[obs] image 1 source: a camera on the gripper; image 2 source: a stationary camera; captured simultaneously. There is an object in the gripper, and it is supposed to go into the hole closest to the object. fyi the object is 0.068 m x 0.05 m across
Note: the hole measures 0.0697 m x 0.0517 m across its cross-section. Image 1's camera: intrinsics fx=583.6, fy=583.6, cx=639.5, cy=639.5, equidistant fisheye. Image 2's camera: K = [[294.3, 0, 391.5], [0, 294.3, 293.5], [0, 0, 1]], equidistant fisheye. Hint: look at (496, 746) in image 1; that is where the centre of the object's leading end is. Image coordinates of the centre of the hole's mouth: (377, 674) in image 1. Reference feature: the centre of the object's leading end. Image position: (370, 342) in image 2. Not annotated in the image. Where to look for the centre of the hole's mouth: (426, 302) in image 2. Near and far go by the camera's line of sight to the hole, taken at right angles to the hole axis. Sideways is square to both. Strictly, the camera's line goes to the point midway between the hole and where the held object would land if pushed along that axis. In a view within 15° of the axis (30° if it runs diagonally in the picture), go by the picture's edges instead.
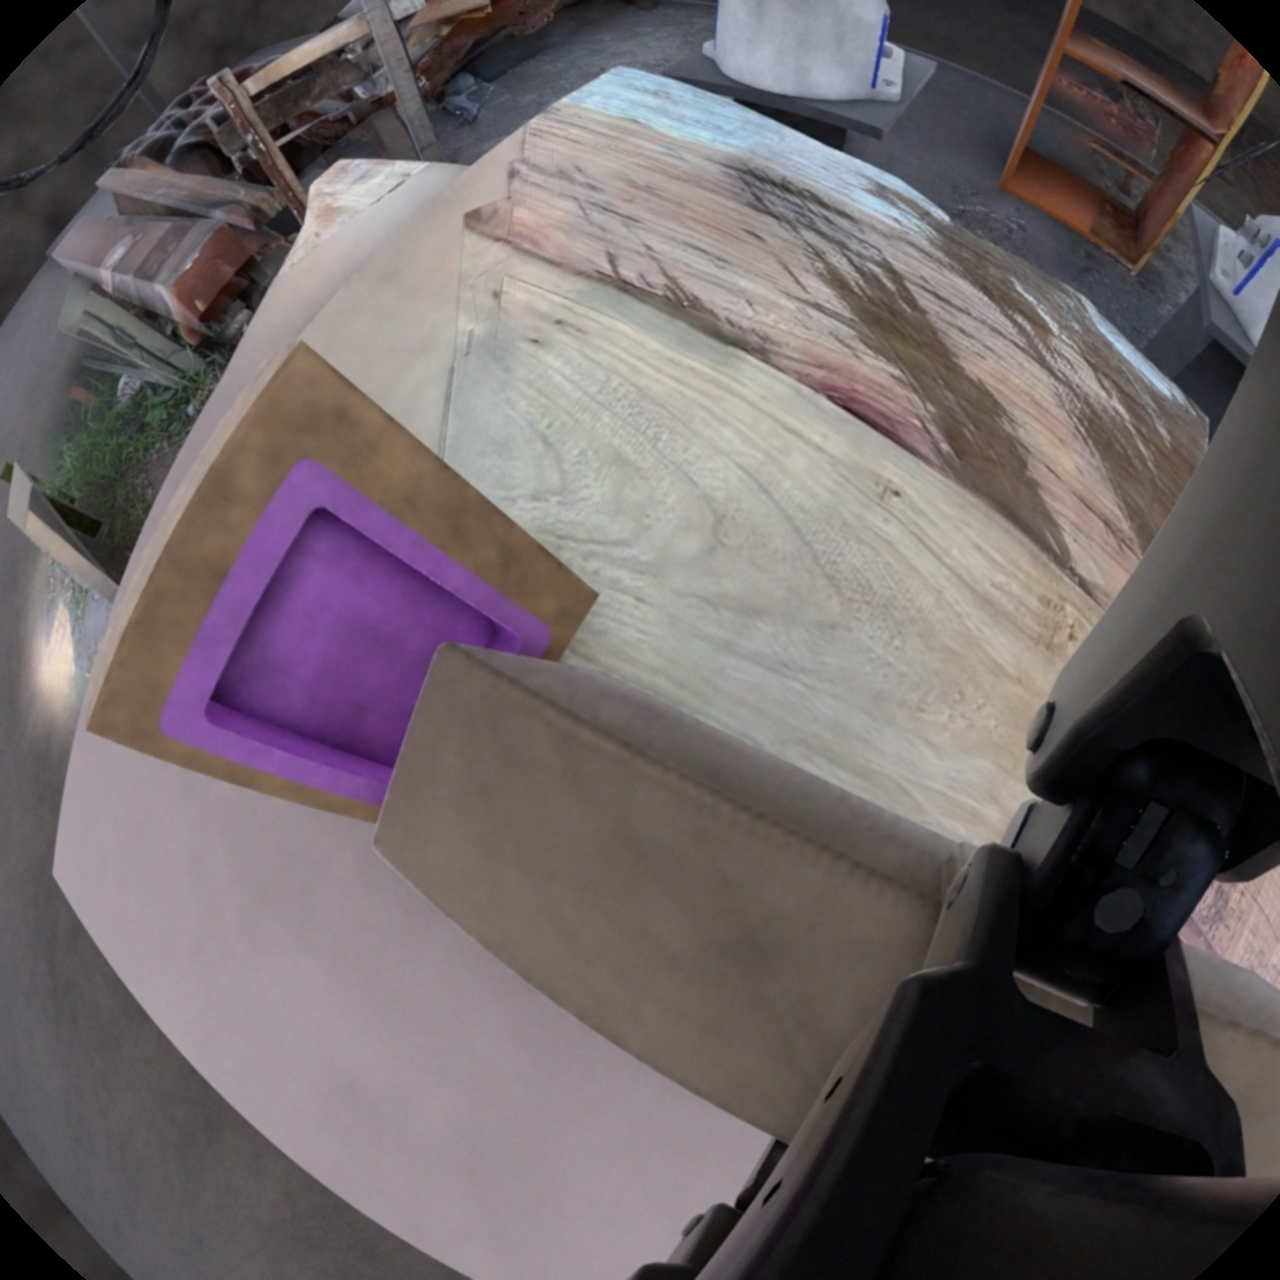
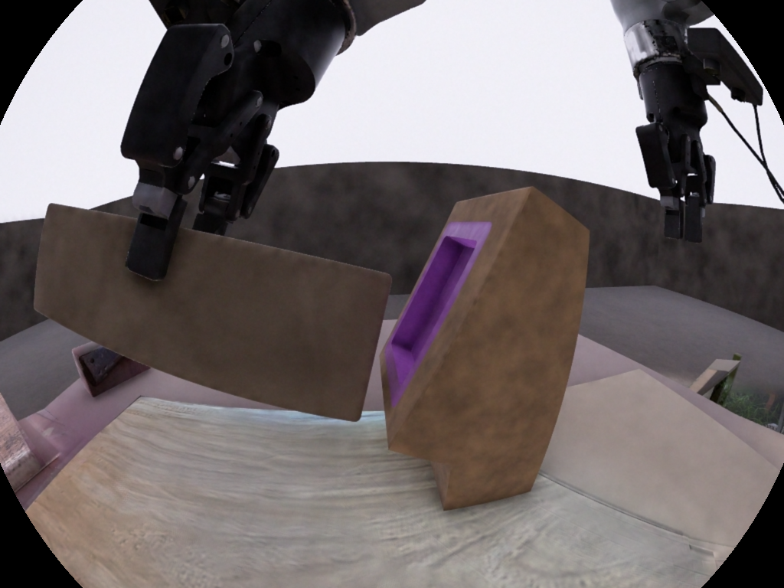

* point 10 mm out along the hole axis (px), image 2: (408, 293)
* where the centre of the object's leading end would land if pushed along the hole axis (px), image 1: (463, 718)
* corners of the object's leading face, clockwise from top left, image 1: (435, 637), (598, 669), (537, 814), (365, 846)
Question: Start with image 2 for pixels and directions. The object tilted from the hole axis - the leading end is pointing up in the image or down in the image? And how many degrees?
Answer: 11° up
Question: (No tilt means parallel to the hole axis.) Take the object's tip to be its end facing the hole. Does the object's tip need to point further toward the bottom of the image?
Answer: Yes
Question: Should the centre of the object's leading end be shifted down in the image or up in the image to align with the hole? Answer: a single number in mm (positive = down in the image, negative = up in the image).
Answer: -29
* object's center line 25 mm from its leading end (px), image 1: (573, 797)
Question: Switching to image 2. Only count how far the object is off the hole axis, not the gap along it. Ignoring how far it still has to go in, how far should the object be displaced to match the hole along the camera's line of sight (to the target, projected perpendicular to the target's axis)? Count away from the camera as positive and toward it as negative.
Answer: -9 mm
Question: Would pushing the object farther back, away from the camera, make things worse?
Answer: Yes
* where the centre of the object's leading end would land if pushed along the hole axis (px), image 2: (398, 353)
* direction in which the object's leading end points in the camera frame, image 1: [-0.82, -0.37, 0.43]
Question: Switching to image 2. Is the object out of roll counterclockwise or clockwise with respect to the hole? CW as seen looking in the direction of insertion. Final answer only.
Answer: counterclockwise
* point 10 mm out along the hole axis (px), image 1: (395, 692)
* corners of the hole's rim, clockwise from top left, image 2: (445, 235), (478, 240), (400, 387), (391, 342)
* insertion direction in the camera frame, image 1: [-0.72, -0.35, 0.60]
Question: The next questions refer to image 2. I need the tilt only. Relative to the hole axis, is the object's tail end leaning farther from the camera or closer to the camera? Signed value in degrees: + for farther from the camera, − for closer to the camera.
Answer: 0
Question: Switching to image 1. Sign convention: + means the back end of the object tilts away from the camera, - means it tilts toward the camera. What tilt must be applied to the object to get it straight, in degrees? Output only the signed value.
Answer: -10
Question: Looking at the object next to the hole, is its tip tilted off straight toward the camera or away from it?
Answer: Its tip is tilted off toward the camera.
